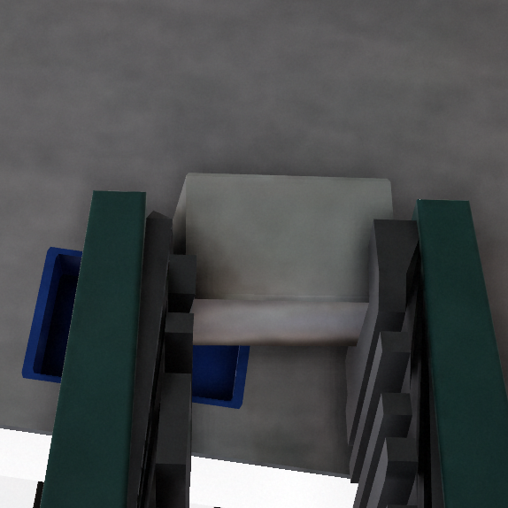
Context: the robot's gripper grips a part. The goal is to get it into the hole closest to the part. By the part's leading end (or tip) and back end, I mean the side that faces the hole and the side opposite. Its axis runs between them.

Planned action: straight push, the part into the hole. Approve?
No. Swing the part's back end 4° toward the viewer, pivoting on its leading end. Roll it 8° clockwise, as seen from its back end. Move the part 11.8 mm to the left and 2.0 mm away from the viewer. Then slide it straight in.

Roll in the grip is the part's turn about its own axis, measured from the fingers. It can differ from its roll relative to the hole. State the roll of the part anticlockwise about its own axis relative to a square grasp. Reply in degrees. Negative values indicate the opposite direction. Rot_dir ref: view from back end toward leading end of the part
2
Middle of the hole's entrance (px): x=142, y=326
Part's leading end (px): x=275, y=286
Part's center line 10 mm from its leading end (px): x=286, y=236
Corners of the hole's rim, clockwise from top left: x=56, y=253, x=248, y=281, x=232, y=401, x=31, y=372
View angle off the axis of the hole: 17°
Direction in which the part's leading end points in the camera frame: [-0.07, 0.50, 0.86]
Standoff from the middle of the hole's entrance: 21.1 mm
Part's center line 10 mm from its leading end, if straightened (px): x=285, y=244
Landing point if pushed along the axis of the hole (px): x=258, y=355
